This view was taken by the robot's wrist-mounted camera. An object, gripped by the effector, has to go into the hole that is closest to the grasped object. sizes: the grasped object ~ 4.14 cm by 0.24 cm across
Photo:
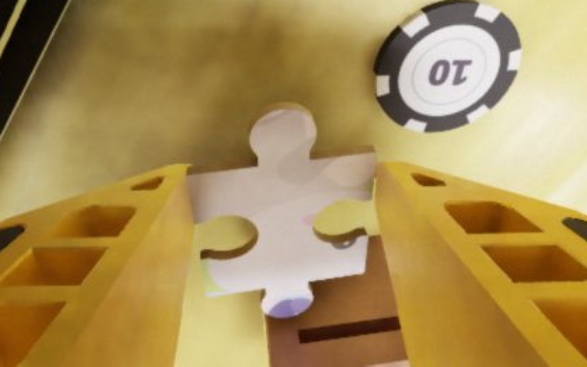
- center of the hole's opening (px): (375, 326)
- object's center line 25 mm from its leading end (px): (285, 253)
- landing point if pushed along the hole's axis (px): (287, 318)
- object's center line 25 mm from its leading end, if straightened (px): (285, 251)
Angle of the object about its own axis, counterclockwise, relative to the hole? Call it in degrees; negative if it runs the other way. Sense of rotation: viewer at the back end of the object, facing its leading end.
1
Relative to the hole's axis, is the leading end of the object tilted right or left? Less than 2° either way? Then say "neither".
neither
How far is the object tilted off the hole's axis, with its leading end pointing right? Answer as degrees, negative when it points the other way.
0
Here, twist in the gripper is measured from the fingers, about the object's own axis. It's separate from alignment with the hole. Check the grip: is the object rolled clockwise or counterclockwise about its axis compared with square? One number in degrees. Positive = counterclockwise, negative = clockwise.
7
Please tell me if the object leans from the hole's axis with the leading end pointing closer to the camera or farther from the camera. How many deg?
1° farther
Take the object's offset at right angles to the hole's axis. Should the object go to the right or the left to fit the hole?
It should go to the right.
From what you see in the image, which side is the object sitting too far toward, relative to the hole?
The left
